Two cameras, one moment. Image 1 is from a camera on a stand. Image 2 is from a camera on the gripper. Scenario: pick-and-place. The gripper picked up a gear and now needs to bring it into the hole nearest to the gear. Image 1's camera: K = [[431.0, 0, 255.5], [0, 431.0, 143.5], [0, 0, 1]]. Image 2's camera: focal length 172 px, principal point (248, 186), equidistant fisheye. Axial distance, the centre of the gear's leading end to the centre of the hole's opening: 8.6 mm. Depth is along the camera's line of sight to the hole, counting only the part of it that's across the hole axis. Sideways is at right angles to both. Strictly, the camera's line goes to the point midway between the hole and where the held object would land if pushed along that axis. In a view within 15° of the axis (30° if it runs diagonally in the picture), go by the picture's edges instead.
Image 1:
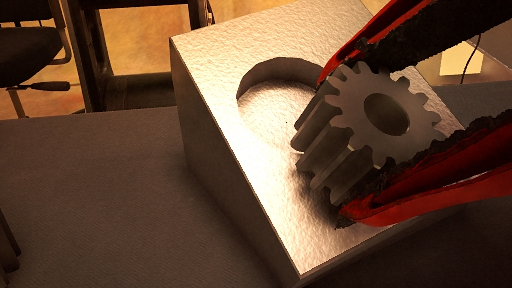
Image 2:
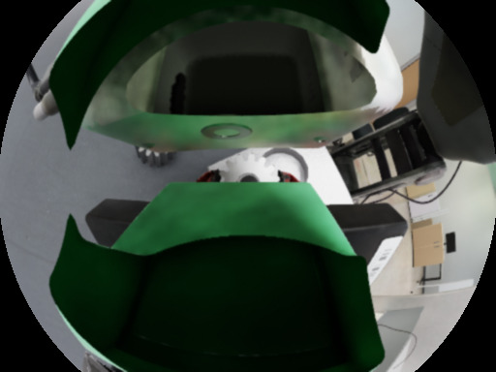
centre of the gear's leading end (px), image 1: (346, 156)
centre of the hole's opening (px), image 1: (294, 101)
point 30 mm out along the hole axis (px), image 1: (313, 49)
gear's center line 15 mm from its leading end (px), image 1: (369, 132)
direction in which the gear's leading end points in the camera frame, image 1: [-0.32, 0.53, 0.79]
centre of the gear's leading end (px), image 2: (249, 184)
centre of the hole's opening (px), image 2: (283, 171)
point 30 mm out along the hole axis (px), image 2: (287, 159)
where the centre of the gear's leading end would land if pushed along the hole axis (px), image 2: (249, 186)
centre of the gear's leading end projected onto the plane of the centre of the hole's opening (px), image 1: (338, 167)
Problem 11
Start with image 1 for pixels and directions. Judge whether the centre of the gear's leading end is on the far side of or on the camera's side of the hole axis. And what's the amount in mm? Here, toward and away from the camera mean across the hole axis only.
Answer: 18 mm to the camera's side
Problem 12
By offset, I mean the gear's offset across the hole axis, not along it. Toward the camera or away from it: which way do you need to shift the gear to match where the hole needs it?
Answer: Away
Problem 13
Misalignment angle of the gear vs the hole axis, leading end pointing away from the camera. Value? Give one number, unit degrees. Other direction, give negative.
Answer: -9
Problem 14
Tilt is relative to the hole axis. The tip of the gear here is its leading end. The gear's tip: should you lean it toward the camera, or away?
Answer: away
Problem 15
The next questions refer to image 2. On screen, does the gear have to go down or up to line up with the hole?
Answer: Up
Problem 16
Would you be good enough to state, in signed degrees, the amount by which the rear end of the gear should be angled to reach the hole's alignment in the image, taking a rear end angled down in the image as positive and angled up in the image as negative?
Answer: -11°
